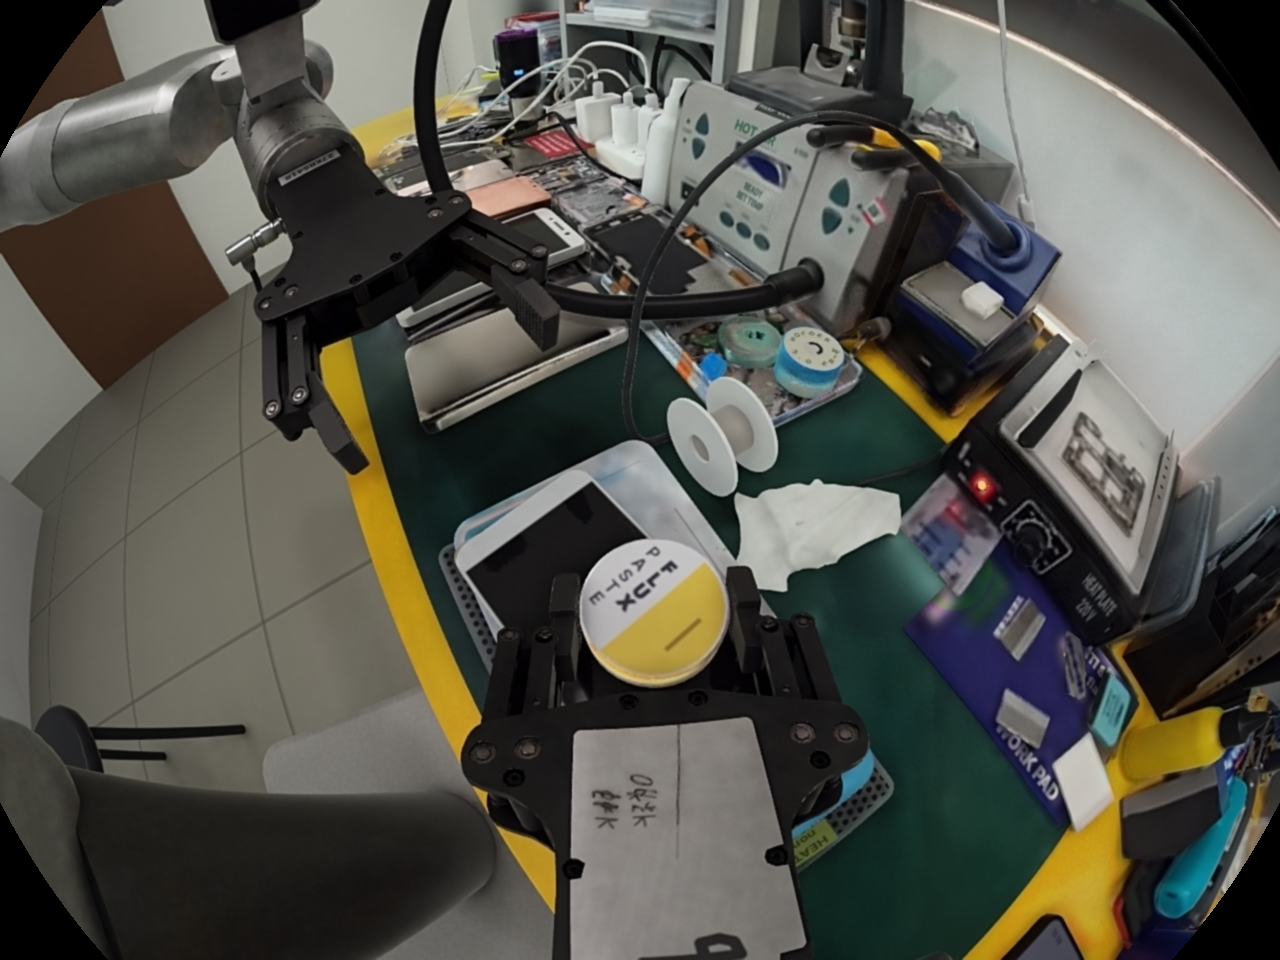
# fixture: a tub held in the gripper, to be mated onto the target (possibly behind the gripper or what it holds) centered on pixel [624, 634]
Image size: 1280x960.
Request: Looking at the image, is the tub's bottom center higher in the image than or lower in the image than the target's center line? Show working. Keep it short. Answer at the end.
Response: Bottom at [654, 620], target at [624, 634]
Gap along the axis ≈ 3.8 mm
Pushed straight on, it lands at [653, 622]
Its miss has a component of 12.1 px up in the image
Scale that way ≈ 2.69 px/mm
Offset = 12.1 / 2.69 = 4.5 mm
Final answer: Higher

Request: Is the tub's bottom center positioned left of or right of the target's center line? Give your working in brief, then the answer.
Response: Bottom at [654, 620], target at [624, 634]
Gap along the axis ≈ 3.8 mm
Pushed straight on, it lands at [653, 622]
Its miss has a component of 29.2 px right
Scale that way ≈ 2.83 px/mm
Offset = 29.2 / 2.83 = 10.3 mm
Final answer: Right

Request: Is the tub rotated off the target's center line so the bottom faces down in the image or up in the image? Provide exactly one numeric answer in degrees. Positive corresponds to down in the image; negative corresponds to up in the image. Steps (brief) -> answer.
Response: Bottom at [654, 620]
10 mm back along its center line: [654, 610]
If it were straight, that would be at [654, 612]
The difference has a component of 1.1 px up in the image
At about 2.87 px/mm, that's 1.1 / 2.87 = 0.4 mm
Its tail end leans asin(0.4 / 10) = 2° that way, so its bottom points down in the image
Final answer: 2
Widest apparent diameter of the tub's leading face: 139 px
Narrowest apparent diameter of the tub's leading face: 130 px
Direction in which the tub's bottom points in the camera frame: [0.01, 0.56, 0.83]
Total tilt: 2 deg
